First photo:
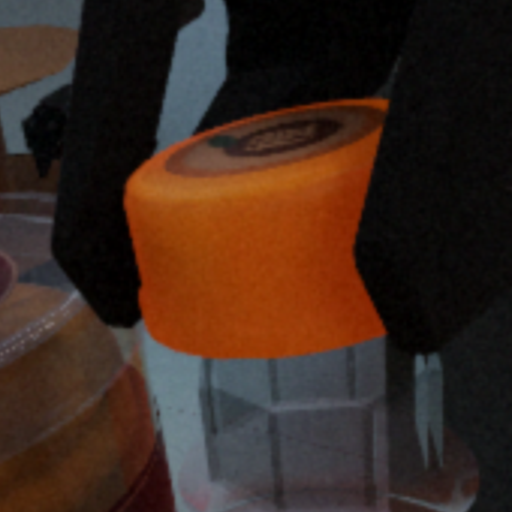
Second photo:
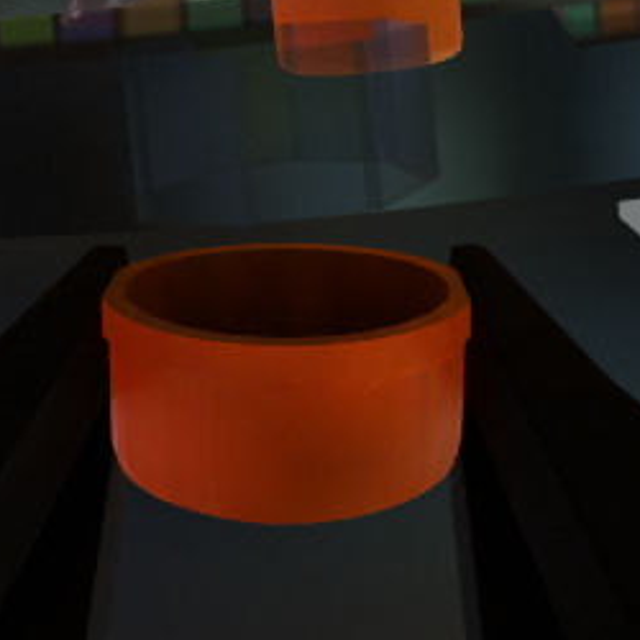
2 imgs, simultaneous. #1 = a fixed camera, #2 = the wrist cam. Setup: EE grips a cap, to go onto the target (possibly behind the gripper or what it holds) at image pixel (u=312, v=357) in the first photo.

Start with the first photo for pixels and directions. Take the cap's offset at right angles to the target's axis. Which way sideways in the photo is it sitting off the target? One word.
left

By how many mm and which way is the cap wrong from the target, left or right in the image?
1.4 mm left

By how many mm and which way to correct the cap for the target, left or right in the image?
1.4 mm right

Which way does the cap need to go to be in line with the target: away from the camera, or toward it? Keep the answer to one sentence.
It needs to go away from the camera.

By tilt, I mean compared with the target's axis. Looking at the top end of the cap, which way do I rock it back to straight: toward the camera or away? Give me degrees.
Toward the camera, 3°

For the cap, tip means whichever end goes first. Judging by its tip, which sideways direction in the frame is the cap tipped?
Right

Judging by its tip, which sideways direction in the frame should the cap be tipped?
Left

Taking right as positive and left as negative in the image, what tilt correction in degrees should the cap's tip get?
-4°
